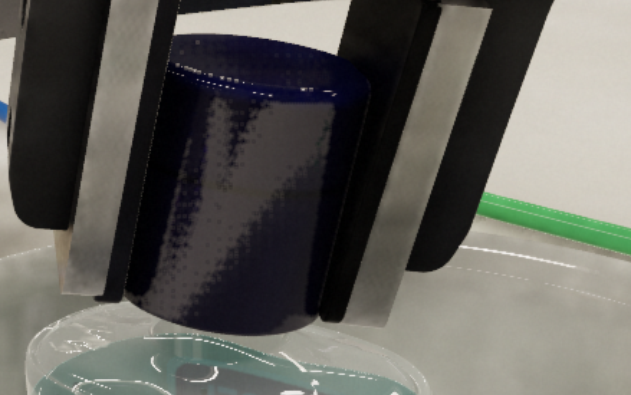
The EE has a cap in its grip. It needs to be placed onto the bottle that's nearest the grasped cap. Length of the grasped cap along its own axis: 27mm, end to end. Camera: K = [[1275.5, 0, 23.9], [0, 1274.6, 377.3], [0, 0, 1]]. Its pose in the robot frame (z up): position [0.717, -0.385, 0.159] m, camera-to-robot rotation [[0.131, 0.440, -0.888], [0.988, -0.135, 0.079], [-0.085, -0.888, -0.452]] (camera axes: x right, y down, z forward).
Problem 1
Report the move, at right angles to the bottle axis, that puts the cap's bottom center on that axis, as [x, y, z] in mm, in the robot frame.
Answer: [0.4, -0.2, 0.0]

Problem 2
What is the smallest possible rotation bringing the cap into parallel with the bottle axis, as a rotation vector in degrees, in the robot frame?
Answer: [11, -2, 0]

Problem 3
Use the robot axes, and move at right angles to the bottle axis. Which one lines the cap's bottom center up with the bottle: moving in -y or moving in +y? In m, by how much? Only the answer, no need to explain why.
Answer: 0.000 m

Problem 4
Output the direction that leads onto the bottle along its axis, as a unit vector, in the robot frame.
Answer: [0.00, 0.00, -1.00]

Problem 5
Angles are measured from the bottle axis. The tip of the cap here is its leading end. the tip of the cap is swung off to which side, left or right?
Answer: left

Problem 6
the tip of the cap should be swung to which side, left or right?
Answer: right

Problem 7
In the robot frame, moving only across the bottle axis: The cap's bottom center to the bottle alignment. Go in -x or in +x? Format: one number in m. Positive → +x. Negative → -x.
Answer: 0.000
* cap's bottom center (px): [215, 291]
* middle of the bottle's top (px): [215, 332]
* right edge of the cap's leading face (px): [320, 306]
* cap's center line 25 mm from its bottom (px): [257, 74]
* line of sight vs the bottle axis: 65 degrees
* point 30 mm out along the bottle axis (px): [210, 73]
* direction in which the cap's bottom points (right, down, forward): [-0.10, 0.88, 0.46]
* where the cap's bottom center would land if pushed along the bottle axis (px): [216, 330]
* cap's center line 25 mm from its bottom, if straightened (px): [211, 73]
